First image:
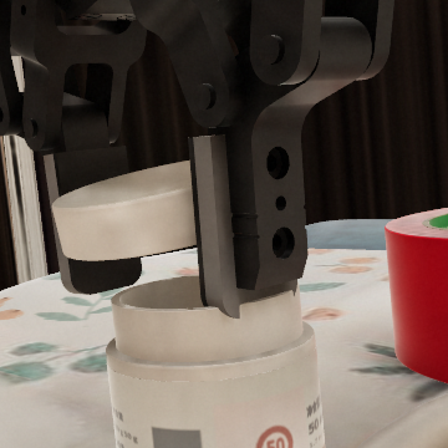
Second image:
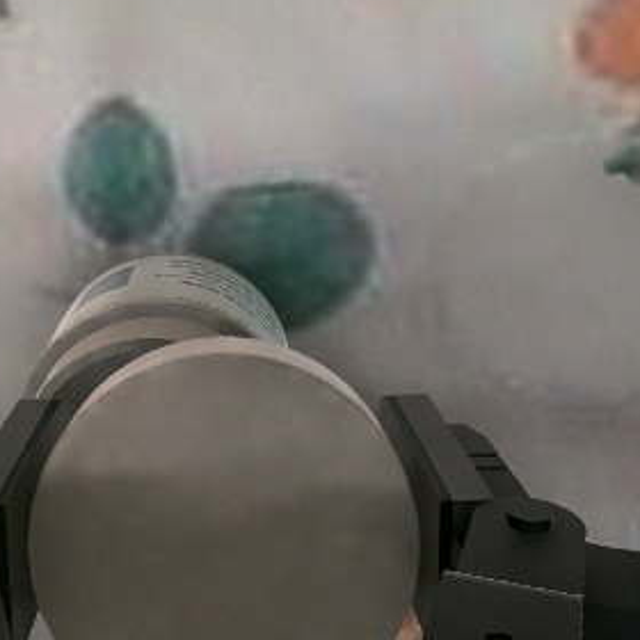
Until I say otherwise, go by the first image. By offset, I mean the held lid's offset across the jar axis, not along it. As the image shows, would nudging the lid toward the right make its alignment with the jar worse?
No
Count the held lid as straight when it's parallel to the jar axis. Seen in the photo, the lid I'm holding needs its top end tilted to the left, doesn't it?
No
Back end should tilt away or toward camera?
away
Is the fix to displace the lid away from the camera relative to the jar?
No
